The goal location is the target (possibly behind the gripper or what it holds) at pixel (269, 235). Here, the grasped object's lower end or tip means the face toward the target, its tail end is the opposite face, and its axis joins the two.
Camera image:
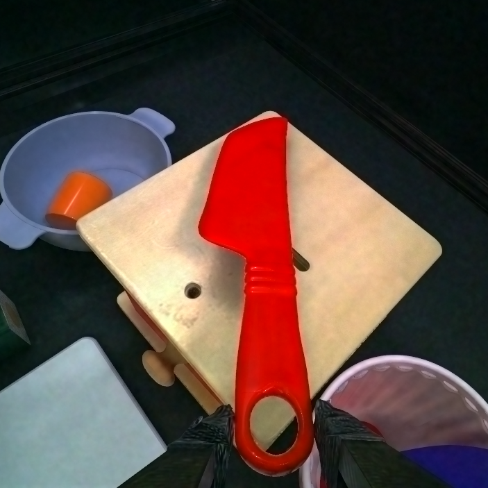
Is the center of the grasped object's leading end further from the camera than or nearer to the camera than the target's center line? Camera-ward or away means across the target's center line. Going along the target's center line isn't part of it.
Nearer
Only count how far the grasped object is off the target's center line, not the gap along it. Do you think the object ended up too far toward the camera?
Yes
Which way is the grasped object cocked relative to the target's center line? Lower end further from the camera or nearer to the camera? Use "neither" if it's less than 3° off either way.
Nearer
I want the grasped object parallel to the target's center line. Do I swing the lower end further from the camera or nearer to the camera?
Further
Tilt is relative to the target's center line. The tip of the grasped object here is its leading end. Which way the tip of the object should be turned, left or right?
It should be turned to the left.
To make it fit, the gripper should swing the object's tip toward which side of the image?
Left
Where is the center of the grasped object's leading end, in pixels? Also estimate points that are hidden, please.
(271,233)
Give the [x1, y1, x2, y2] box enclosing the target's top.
[69, 106, 448, 452]
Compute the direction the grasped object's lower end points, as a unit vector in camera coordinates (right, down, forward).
[-0.13, 0.71, 0.70]
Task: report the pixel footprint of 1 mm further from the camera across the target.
1.5
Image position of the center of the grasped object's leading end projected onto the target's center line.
(275,202)
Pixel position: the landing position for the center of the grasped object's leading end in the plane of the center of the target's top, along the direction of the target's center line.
(264,264)
